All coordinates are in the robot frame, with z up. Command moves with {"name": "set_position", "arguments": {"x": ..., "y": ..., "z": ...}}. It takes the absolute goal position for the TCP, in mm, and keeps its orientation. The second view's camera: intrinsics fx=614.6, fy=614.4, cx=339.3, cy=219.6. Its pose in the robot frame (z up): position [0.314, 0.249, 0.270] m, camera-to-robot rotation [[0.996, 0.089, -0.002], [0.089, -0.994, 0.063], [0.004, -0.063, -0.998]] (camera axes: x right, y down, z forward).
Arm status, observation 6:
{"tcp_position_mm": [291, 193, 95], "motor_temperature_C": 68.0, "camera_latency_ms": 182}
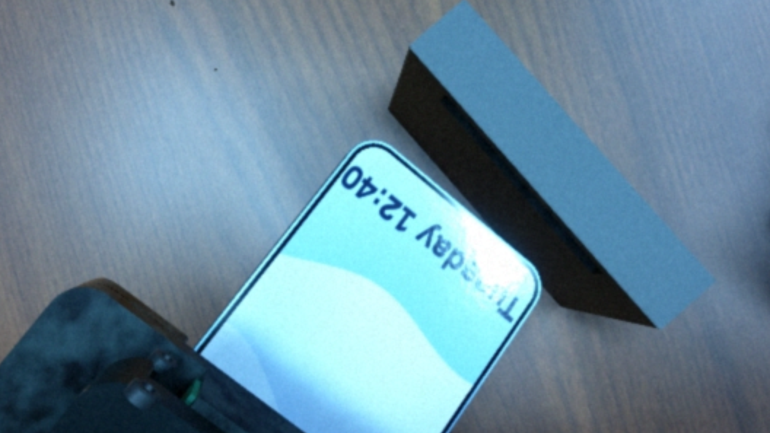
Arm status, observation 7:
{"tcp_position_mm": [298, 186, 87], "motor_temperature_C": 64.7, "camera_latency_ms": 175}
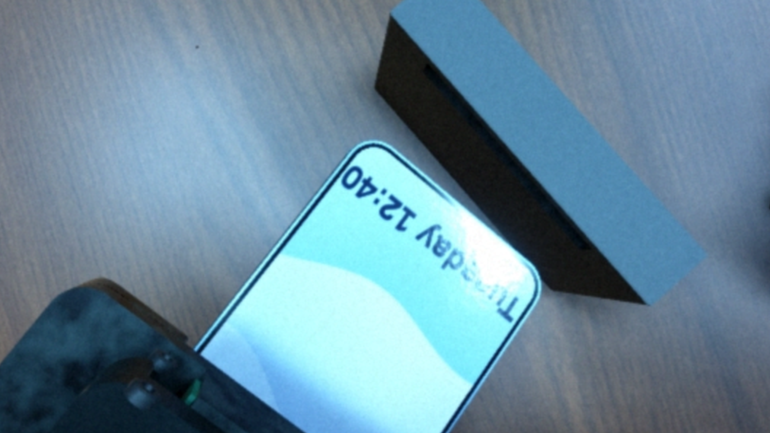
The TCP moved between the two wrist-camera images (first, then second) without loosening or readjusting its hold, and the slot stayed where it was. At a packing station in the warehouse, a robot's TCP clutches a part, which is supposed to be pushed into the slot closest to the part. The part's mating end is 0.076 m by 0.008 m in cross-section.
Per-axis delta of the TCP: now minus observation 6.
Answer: [7, -7, -8]
